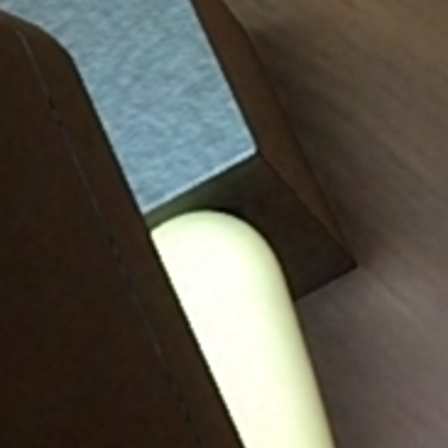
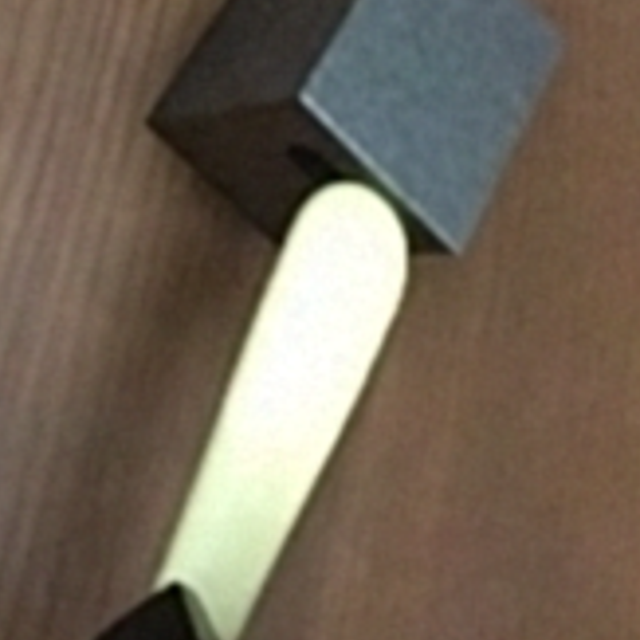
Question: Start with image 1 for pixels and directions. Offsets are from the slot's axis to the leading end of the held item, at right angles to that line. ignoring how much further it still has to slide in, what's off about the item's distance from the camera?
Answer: it's too close
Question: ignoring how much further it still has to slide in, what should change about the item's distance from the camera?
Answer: make it farther
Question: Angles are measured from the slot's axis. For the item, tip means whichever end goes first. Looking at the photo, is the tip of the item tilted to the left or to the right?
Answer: To the right.
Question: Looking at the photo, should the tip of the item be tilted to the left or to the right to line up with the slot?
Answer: To the left.
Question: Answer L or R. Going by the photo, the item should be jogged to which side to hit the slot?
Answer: L
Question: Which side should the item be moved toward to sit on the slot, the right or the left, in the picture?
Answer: left
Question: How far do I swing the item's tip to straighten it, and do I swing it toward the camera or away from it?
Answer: 9°, toward the camera
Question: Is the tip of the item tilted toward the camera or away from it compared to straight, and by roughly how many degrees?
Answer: Away from the camera, 9°
